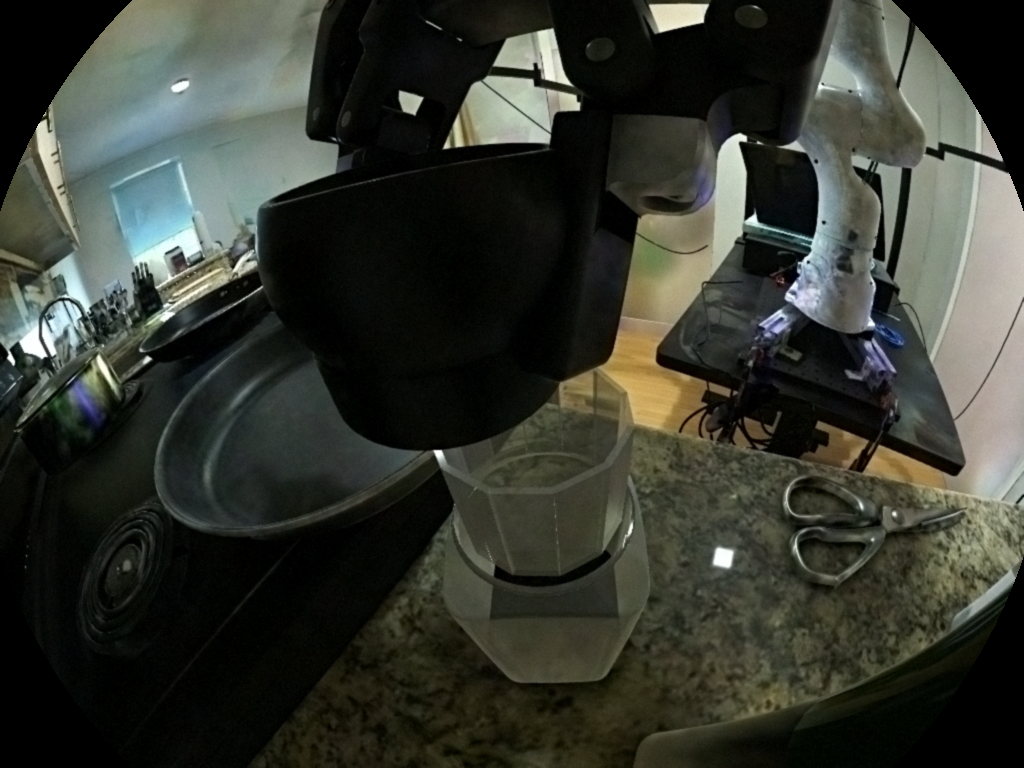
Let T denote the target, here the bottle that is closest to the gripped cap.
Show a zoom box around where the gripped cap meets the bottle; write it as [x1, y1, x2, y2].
[300, 110, 780, 590]
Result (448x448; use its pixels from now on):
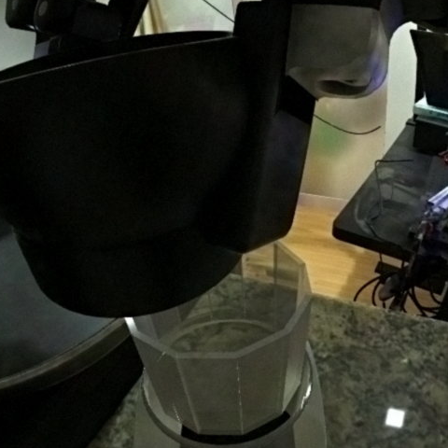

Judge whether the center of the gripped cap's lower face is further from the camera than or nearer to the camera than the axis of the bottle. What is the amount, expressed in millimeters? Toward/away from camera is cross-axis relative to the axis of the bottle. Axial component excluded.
Further, 9 mm

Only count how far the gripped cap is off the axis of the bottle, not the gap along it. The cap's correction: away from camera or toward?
Toward the camera.

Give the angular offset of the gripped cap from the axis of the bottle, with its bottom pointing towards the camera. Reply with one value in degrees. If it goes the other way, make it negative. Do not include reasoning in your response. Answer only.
-4

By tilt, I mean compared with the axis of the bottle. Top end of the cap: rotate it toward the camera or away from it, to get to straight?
Away

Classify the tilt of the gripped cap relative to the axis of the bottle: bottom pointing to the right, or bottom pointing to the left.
Left

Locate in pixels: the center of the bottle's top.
[213, 281]

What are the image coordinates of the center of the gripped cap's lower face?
[137, 234]

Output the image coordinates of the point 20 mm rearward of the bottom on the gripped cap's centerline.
[118, 148]

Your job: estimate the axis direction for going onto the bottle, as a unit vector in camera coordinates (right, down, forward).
[0.13, 0.80, 0.58]

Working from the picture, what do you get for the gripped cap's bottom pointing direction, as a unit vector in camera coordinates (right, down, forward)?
[0.08, 0.77, 0.64]

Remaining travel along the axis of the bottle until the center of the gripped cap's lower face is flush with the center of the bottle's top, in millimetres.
10 mm

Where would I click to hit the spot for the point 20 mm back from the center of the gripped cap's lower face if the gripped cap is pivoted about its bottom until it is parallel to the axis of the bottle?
[114, 146]

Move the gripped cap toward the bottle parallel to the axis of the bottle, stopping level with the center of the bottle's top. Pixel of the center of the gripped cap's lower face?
[147, 271]

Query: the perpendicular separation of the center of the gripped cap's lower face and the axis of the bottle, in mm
16 mm
